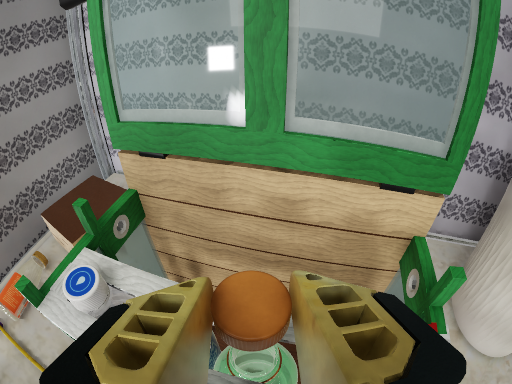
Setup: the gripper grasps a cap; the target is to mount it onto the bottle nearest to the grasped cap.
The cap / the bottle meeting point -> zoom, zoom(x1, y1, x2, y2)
zoom(180, 230, 330, 380)
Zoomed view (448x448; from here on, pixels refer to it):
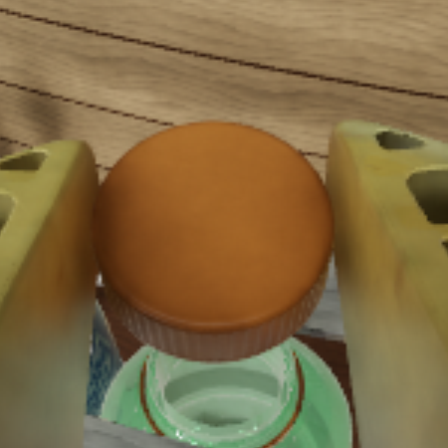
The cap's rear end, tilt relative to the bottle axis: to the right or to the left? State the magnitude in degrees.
0 degrees
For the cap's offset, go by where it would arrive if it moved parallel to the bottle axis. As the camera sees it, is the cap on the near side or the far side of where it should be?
the far side
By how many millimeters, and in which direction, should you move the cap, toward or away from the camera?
4.7 mm toward the camera
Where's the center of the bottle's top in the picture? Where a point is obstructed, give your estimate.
[220, 367]
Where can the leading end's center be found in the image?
[214, 258]
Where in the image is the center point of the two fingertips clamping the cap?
[211, 164]
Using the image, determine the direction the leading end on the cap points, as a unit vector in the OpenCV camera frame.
[0.00, 0.79, 0.62]
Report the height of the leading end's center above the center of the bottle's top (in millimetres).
35.6 mm
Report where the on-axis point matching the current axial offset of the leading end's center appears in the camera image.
[217, 289]
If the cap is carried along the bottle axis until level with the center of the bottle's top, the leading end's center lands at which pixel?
[217, 342]
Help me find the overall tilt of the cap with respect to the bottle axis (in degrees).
1 degree
